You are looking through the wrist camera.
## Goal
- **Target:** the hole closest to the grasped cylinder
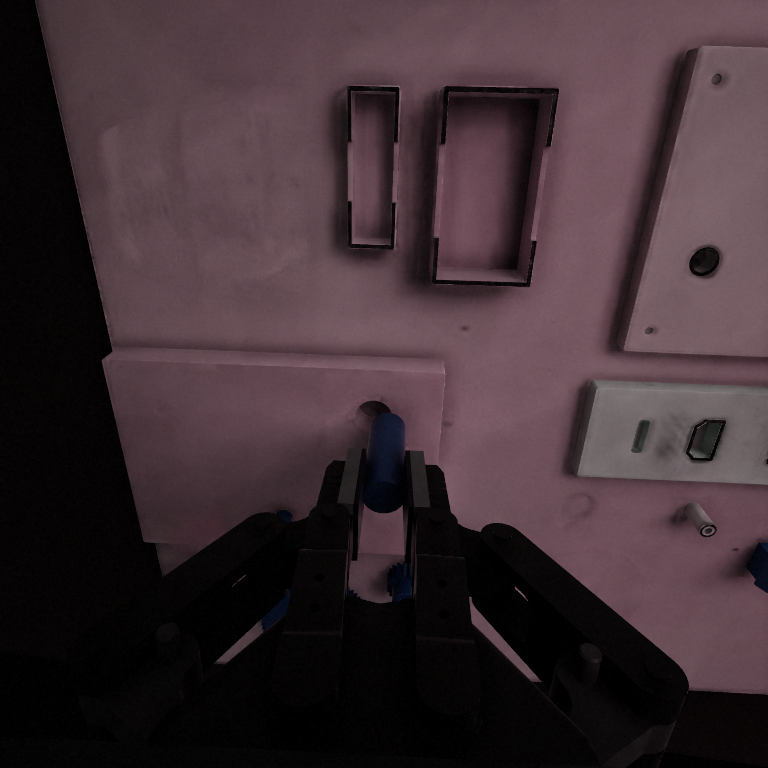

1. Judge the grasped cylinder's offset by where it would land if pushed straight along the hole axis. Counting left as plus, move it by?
6.7 mm

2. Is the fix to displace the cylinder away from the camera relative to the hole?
No

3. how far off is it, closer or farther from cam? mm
farther, 1.4 mm
